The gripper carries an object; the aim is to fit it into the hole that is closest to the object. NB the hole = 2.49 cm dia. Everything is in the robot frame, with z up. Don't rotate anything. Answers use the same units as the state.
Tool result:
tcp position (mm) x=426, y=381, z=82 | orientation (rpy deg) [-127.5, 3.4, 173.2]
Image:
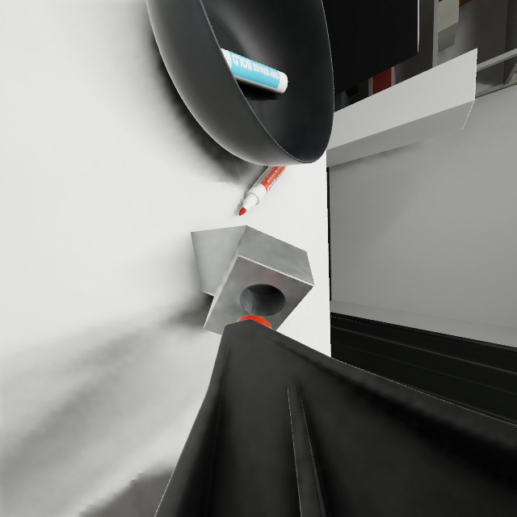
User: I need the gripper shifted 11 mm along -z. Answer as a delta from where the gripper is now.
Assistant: x=0, y=0, z=-11
